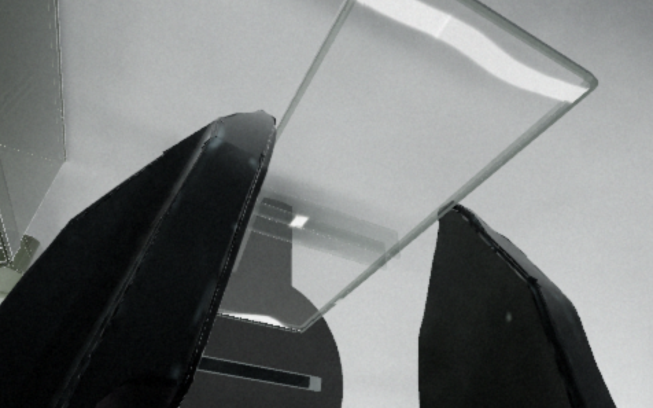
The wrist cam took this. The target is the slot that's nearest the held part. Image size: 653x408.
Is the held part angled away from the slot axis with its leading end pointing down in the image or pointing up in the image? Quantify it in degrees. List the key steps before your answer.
Leading end at (243, 318)
50 mm back along its center line: (312, 238)
If it were straight, that would be at (306, 245)
The difference has a component of 8.6 px up in the image
At about 3.77 px/mm, that's 8.6 / 3.77 = 2.3 mm
Its rear end leans asin(2.3 / 50) = 3° that way, so its leading end points down in the image
Final answer: 3 degrees down
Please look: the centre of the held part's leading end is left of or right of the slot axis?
left
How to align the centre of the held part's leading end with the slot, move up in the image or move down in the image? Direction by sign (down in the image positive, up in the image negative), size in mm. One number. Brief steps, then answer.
Leading end at (243, 318), slot at (248, 371)
Gap along the axis ≈ 7.7 mm
Pushed straight in, it lands at (237, 326)
Its miss has a component of 43.3 px up in the image
Scale that way ≈ 3.29 px/mm
Offset = 43.3 / 3.29 = 13.2 mm
Final answer: 13.2
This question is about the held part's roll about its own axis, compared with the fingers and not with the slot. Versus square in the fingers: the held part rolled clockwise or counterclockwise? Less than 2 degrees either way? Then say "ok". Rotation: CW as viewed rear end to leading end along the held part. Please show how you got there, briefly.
Across its leading end, its midline runs from (181, 304) to (300, 330)
Square in the fingers, that would run from (184, 296) to (299, 338)
So it's rolled about 8° counterclockwise
Final answer: counterclockwise
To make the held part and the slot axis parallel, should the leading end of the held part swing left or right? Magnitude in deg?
2 degrees right
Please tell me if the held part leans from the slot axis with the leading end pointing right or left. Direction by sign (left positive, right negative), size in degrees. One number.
2
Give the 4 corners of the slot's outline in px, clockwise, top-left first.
(183, 353), (310, 376), (309, 388), (179, 365)
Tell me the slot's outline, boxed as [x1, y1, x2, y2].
[179, 353, 310, 388]
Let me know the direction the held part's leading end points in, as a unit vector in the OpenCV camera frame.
[-0.47, 0.61, 0.64]
